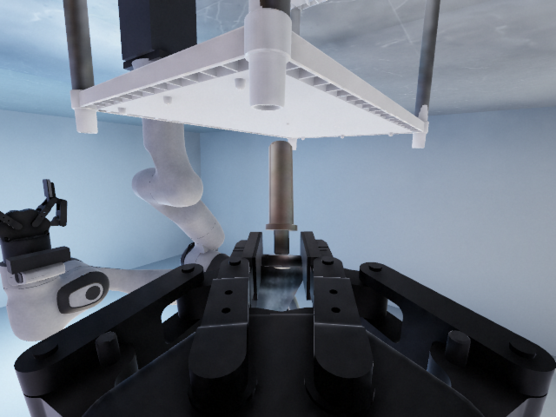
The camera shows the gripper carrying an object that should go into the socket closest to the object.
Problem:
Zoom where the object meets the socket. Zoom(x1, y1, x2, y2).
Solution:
zoom(200, 90, 350, 240)
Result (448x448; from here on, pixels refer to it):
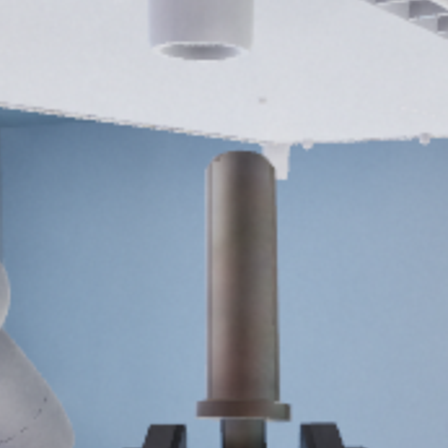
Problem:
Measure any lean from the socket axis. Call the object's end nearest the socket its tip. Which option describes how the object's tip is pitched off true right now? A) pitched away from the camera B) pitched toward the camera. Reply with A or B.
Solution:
A
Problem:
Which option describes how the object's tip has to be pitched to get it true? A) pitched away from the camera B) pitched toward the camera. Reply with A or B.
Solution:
B
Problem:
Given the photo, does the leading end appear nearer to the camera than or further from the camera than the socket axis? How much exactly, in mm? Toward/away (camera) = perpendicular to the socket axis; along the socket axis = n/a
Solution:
Hard to tell from this view: somewhere between 4.0 mm nearer and 7.0 mm further. I'd look again from closer, or from another side.
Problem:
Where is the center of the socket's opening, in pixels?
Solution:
[200, 52]
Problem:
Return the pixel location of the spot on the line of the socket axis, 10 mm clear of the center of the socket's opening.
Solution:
[200, 106]
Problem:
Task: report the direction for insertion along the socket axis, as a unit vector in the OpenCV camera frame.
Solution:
[0.02, -0.99, -0.17]
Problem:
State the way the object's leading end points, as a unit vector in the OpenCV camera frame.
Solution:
[0.02, -1.00, 0.06]
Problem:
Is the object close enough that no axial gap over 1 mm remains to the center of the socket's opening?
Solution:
No
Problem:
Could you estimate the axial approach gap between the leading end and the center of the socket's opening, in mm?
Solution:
19.6 mm
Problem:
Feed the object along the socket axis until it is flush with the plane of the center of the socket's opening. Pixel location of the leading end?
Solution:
[242, 53]
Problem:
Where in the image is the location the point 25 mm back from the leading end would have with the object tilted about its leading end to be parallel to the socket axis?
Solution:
[238, 285]
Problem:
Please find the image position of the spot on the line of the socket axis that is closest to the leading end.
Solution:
[199, 157]
